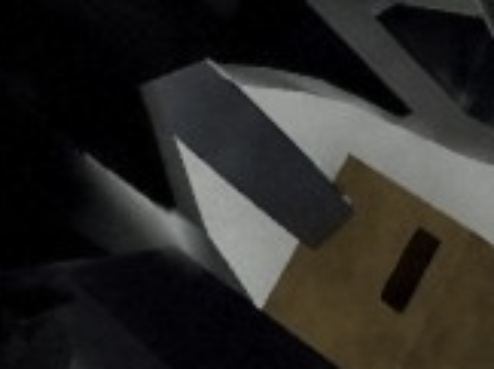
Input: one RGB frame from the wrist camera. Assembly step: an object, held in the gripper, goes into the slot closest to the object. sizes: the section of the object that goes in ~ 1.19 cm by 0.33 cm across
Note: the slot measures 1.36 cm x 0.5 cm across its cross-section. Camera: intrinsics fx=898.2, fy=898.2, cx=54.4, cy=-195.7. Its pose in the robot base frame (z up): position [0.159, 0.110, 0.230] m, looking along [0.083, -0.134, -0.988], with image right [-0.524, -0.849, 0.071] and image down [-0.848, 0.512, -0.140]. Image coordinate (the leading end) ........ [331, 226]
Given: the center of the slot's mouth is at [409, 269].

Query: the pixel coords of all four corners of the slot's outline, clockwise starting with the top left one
[417, 225], [441, 241], [401, 316], [378, 297]

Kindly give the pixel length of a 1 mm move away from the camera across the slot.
5.8

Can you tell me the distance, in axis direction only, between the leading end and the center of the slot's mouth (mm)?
12.0 mm

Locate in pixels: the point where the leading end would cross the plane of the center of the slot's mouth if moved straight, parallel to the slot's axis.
[372, 251]

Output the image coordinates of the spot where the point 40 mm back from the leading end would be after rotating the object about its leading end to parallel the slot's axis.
[174, 127]

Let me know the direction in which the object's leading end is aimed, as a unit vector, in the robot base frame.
[-0.88, -0.26, -0.40]

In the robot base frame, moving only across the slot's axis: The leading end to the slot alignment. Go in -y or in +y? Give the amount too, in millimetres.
-y, 2.6 mm

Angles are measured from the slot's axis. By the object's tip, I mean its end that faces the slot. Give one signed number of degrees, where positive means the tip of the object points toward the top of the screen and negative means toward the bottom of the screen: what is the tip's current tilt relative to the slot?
-7

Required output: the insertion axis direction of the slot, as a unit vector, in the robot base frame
[-0.82, -0.37, -0.44]

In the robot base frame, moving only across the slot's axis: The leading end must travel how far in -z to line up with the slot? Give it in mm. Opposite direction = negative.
-6.8

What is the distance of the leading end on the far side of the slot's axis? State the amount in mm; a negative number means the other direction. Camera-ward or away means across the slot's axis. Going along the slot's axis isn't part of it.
7.6

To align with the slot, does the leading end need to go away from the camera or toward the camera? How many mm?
toward, 7.6 mm

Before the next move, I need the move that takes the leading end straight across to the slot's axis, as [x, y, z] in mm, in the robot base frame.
[-2.4, -2.6, 6.8]

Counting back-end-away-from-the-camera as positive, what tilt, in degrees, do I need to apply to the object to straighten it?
-2 degrees

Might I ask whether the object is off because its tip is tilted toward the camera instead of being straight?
Yes

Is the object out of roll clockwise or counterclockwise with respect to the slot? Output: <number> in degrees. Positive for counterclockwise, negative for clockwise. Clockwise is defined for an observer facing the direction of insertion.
-14

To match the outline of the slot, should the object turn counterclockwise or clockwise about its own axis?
counterclockwise

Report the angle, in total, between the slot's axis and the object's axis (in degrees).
8 deg

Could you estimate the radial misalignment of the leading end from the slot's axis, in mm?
7.7 mm
